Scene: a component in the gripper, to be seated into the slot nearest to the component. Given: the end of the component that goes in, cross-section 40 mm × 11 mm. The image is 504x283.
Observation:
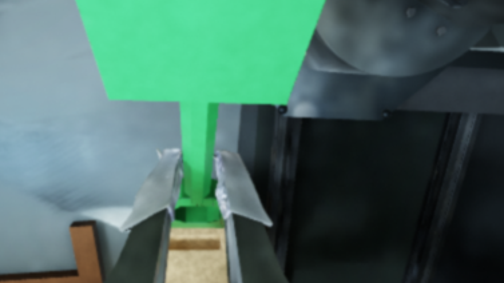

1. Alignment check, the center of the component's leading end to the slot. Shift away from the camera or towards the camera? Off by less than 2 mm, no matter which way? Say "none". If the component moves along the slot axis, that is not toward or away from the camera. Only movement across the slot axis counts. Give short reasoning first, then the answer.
Leading end at [196, 219], slot at [192, 242]
Gap along the axis ≈ 38.8 mm
Pushed straight in, it lands at [196, 249]
Its miss has a component of 6.9 px towards the camera
Scale that way ≈ 1.33 px/mm
Offset = 6.9 / 1.33 = 5.2 mm
=> Away
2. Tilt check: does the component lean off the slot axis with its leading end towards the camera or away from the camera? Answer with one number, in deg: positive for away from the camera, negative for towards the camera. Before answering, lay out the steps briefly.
If it were straight, the component would be seen about 31° from end-on
It's seen about 20° from end-on
Its back end leans 31 - 20 = 11° towards the camera, so its leading end points away from the camera
=> 11
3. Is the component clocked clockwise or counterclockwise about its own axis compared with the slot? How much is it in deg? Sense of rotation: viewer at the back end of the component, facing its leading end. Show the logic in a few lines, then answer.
Across its leading end, its midline runs from [167, 219] to [225, 219]
Matched to the slot, that would run from [167, 219] to [225, 219]
So it's rolled about 0°
=> 0 degrees
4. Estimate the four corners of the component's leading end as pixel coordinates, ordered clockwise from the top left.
[167, 210], [225, 210], [226, 228], [166, 228]
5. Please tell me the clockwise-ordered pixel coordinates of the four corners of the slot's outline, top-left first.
[163, 234], [221, 234], [222, 250], [162, 250]
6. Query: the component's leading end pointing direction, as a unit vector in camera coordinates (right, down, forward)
[-0.07, 0.51, 0.86]
